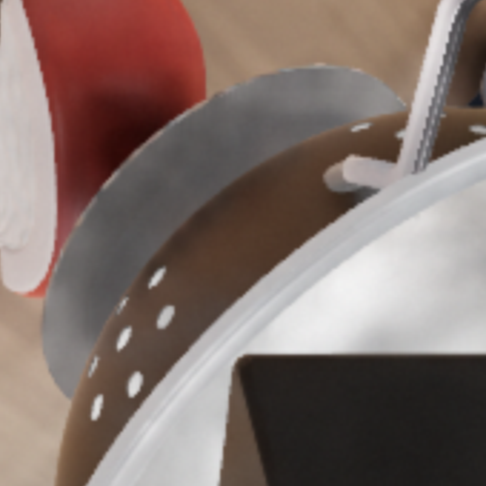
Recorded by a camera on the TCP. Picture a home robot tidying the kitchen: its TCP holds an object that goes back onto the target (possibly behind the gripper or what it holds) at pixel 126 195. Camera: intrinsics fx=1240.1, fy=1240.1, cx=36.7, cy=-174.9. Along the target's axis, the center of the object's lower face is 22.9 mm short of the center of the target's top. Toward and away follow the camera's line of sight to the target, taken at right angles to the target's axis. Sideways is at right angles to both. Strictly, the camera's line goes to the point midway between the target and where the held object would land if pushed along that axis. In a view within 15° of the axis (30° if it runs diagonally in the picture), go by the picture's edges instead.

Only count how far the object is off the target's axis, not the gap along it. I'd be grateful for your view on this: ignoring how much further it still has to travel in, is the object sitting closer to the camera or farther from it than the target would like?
closer
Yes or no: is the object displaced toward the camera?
Yes
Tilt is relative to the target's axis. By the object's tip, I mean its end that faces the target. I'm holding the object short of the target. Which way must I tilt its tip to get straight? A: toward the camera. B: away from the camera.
B
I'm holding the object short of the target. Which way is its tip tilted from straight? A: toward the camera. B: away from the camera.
A
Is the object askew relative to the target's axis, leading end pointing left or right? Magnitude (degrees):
4 degrees right
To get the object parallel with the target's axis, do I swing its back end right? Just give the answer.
yes
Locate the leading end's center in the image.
(237, 247)
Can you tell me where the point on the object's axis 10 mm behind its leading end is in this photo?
(280, 300)
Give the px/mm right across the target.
6.6
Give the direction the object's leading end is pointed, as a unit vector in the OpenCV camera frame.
[-0.43, -0.41, 0.80]
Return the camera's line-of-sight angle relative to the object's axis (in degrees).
56
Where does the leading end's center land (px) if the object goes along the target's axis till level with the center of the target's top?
(152, 158)
